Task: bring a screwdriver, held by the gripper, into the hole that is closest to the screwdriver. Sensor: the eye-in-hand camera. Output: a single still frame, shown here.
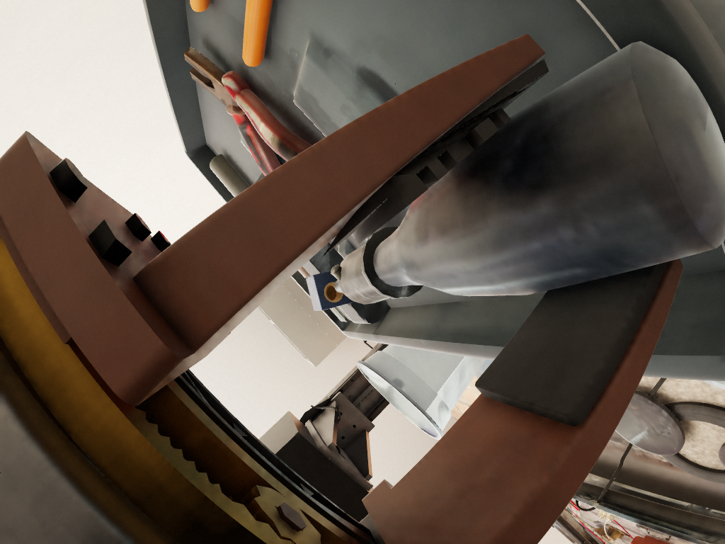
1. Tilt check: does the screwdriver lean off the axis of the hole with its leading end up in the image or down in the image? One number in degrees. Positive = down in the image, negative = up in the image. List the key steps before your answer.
Leading end at (340,286)
50 mm back along its center line: (370,274)
If it were straight, that would be at (370,277)
The difference has a component of 2.5 px up in the image
At about 2.35 px/mm, that's 2.5 / 2.35 = 1.1 mm
Its tail end leans asin(1.1 / 50) = 1° that way, so its leading end points down in the image
=> 1
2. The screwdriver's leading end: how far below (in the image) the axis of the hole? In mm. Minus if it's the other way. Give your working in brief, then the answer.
Leading end at (340,286), hole at (333,292)
Gap along the axis ≈ 0.7 mm
Pushed straight in, it lands at (340,286)
Its miss has a component of 6.2 px up in the image
Scale that way ≈ 1.81 px/mm
Offset = 6.2 / 1.81 = 3.4 mm
=> -3.4
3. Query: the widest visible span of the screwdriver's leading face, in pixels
14 px
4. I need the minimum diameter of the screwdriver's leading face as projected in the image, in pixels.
13 px
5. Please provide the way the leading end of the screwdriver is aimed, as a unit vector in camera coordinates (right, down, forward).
[-0.31, 0.13, 0.94]
